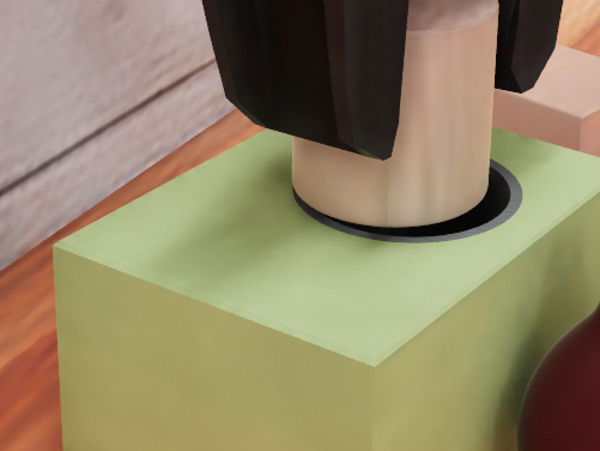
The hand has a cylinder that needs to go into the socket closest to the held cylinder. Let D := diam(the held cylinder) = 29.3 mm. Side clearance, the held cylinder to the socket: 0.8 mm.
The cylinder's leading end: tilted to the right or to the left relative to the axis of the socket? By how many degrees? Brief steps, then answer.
Leading end at (390, 184)
10 mm back along its center line: (392, 122)
If it were straight, that would be at (392, 122)
The difference has a component of 0.1 px to the right
At about 6.79 px/mm, that's 0.1 / 6.79 = 0.0 mm
Its upper end leans asin(0.0 / 10) = 0° that way
Final answer: 0°
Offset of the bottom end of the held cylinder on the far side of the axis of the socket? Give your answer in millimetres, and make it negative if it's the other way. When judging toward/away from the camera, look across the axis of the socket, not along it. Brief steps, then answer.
Leading end at (390, 184), socket at (407, 188)
Gap along the axis ≈ 0.9 mm
Pushed straight in, it lands at (389, 189)
Its miss has a component of 1.2 px nearer to the camera
Scale that way ≈ 2.95 px/mm
Offset = 1.2 / 2.95 = 0.4 mm
Final answer: -0.4
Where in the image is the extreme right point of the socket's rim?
(510, 192)
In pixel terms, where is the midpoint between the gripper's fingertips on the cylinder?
(391, 103)
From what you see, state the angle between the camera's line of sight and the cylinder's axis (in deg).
64°
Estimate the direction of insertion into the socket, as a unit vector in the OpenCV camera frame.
[-0.05, 0.92, 0.40]
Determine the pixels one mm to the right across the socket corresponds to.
6.7
